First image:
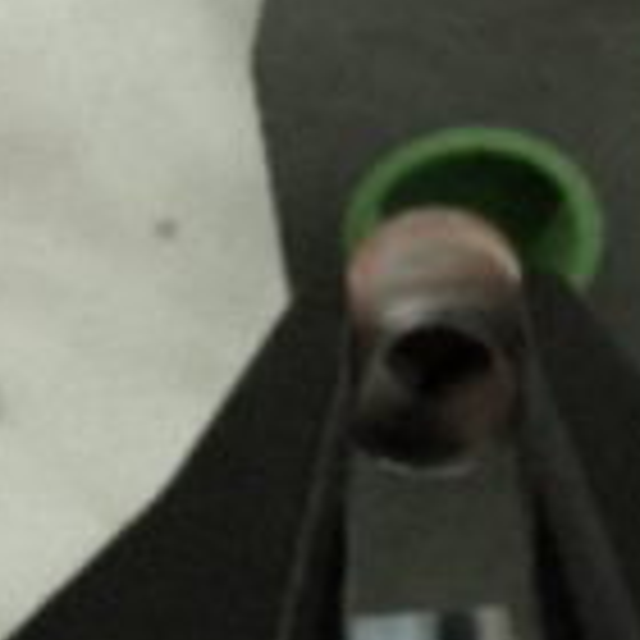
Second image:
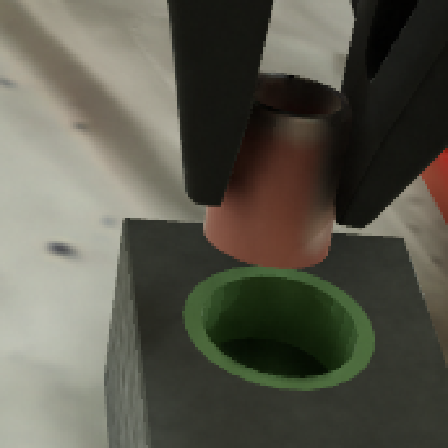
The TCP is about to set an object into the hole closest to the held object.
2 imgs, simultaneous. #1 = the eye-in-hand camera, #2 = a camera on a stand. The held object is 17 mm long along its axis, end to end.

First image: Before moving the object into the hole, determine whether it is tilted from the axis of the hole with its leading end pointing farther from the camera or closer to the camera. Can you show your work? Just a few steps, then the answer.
Leading end at (435, 287)
10 mm back along its center line: (438, 345)
If it were straight, that would be at (437, 367)
The difference has a component of 20.3 px closer to the camera
At about 11.38 px/mm, that's 20.3 / 11.38 = 1.8 mm
Its rear end leans asin(1.8 / 10) = 10° that way, so its leading end points farther from the camera
So: Farther
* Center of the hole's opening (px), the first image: (472, 238)
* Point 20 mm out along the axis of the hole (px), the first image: (484, 388)
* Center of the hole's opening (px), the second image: (280, 324)
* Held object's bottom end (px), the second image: (266, 238)
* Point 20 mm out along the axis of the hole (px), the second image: (315, 182)
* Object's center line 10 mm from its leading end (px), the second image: (282, 154)
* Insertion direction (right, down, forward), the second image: [-0.22, 0.68, 0.70]
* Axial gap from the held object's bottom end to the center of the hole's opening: 10.3 mm
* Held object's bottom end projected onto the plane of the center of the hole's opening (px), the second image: (250, 309)
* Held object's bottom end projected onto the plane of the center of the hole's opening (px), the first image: (433, 217)

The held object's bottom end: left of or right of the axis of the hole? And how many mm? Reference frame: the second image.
3.8 mm left

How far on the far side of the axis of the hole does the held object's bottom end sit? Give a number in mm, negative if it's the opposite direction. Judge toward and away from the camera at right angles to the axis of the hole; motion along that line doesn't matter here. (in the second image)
1.5

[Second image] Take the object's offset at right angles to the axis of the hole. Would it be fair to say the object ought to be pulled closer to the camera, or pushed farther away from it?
pulled
